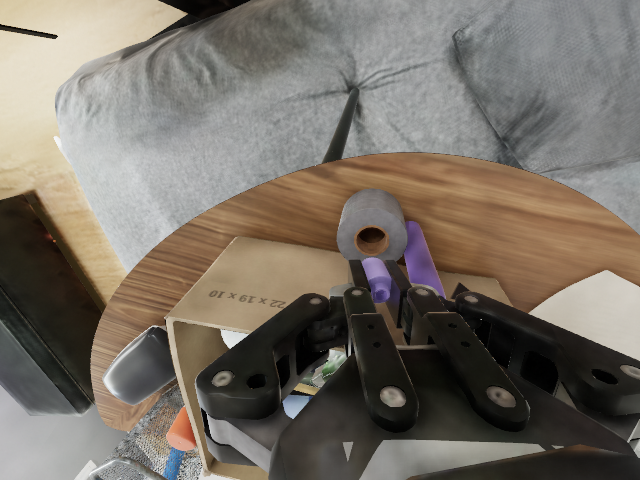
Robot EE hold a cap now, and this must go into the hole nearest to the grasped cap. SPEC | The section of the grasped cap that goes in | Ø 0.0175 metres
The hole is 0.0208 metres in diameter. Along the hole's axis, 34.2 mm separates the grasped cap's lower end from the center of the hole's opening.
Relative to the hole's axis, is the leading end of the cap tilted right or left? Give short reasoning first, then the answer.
Leading end at (371, 268)
20 mm back along its center line: (378, 289)
If it were straight, that would be at (371, 289)
The difference has a component of 7.0 px right
At about 1.94 px/mm, that's 7.0 / 1.94 = 3.6 mm
Its back end leans asin(3.6 / 20) = 10° that way, so its leading end points left
So: Left
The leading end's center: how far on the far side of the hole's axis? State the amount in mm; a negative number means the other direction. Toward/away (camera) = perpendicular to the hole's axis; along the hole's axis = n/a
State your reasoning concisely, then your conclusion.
Leading end at (371, 268), hole at (371, 240)
Gap along the axis ≈ 34.2 mm
Pushed straight in, it lands at (371, 240)
Its miss has a component of 0.0 px closer to the camera
Scale that way ≈ 1.27 px/mm
Offset = 0.0 / 1.27 = 0.0 mm
So: 0.0
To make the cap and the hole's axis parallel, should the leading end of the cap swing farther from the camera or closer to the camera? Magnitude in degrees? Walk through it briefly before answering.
Leading end at (371, 268)
20 mm back along its center line: (378, 289)
If it were straight, that would be at (371, 289)
The difference has a component of 0.8 px closer to the camera
At about 1.52 px/mm, that's 0.8 / 1.52 = 0.5 mm
Its back end leans asin(0.5 / 20) = 1° that way, so its leading end points farther from the camera
So: Closer, 1 deg
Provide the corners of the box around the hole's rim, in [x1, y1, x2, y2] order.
[356, 227, 386, 253]
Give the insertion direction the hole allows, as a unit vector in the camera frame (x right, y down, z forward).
[0.16, -0.47, 0.87]
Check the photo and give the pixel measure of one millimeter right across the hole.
1.5
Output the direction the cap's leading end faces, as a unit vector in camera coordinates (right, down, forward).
[-0.02, -0.44, 0.90]
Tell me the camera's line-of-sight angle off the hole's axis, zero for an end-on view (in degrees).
29 deg
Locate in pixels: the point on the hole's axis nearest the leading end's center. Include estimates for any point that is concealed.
(371, 268)
